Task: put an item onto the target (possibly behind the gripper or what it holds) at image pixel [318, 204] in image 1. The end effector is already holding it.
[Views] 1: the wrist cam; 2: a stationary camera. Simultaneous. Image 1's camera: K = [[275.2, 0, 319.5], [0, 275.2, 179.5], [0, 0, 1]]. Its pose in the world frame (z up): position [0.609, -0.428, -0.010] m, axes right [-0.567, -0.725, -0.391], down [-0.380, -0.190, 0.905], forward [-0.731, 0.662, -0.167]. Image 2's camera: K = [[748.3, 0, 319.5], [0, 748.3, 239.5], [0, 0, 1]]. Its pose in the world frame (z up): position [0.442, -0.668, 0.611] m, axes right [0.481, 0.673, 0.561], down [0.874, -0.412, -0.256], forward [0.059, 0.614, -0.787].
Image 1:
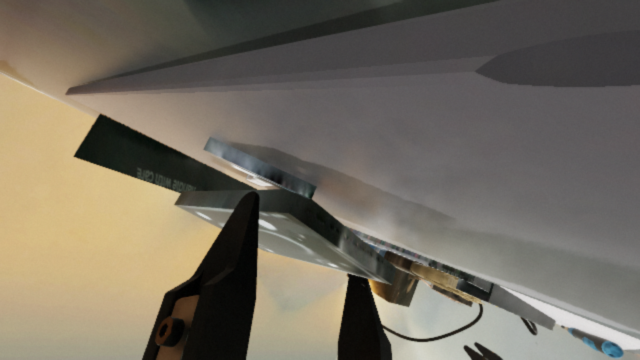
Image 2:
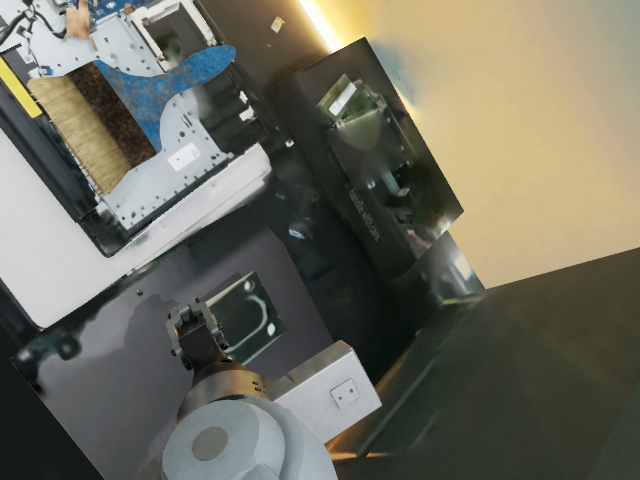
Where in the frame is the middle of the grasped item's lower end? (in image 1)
[278, 224]
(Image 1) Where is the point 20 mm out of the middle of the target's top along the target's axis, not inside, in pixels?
[301, 242]
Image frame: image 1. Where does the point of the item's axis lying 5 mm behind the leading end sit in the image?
[273, 234]
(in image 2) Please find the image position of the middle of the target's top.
[210, 330]
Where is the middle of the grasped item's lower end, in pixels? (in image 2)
[231, 329]
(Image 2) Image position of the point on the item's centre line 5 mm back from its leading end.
[233, 329]
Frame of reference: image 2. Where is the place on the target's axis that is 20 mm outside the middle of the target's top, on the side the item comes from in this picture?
[219, 326]
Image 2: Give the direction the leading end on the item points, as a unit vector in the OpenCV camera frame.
[-0.50, 0.04, 0.87]
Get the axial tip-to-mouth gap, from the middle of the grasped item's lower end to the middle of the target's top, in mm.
16.7 mm
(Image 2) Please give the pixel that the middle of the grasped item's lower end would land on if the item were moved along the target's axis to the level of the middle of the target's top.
[223, 332]
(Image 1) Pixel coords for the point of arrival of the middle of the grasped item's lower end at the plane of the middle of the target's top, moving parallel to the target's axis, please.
[292, 193]
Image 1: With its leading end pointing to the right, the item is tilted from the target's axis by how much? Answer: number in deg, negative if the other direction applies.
-1
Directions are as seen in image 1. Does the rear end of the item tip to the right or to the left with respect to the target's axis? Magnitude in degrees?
Right, 1 degree
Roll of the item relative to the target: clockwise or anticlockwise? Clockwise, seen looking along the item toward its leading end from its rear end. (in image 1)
Anticlockwise
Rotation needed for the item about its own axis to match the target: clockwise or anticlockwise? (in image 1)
Clockwise
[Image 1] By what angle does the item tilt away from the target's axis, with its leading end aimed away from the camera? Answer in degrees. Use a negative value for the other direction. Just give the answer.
+14
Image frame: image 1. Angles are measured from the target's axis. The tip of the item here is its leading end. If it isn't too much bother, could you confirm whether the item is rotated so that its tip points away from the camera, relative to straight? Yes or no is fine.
Yes
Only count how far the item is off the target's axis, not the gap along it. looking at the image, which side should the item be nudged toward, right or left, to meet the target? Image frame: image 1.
right
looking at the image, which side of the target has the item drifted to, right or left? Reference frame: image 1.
left
